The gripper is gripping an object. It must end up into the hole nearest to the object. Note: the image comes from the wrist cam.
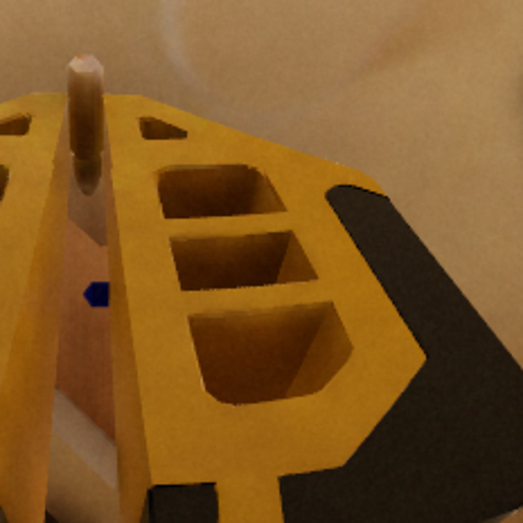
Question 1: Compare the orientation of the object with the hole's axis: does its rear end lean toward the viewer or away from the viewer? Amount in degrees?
toward, 1.1°
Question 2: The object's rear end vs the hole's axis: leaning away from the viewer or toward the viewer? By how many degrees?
toward, 1.1°
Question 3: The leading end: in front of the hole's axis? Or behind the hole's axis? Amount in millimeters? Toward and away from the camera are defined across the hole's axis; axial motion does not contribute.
behind, 3.0 mm
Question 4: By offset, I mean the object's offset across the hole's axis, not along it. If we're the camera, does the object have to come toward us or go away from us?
toward us
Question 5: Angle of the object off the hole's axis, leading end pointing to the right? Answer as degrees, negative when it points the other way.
1.3
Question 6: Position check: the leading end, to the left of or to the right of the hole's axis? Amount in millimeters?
left, 2.1 mm
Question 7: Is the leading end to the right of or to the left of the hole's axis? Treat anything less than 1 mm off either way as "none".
left
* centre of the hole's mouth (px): (100, 294)
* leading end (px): (88, 191)
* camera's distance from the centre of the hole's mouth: 12.7 cm
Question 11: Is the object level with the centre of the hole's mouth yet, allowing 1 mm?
no
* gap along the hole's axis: 24.0 mm
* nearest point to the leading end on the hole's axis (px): (103, 207)
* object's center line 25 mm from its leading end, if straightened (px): (88, 62)
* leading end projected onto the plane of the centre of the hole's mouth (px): (88, 279)
